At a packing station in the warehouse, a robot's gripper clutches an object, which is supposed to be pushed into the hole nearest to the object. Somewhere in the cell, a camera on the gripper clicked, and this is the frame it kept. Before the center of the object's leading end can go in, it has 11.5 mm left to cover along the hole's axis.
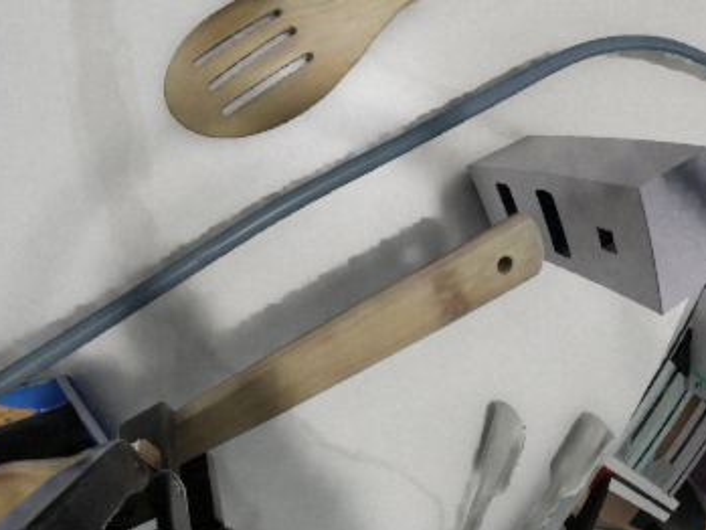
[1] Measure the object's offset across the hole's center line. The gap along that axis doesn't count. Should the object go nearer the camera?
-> No
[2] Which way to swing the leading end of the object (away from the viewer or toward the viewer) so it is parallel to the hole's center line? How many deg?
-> 0.7° toward
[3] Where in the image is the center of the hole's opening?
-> (553, 224)
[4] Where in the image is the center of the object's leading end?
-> (537, 237)
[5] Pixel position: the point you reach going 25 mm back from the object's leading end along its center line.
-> (486, 266)
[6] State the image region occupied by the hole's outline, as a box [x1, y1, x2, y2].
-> [533, 188, 572, 260]
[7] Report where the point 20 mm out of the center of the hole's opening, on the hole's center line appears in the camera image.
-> (515, 245)
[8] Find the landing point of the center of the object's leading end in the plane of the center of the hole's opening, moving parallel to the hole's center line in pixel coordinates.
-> (559, 225)
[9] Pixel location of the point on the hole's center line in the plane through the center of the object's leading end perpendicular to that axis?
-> (532, 236)
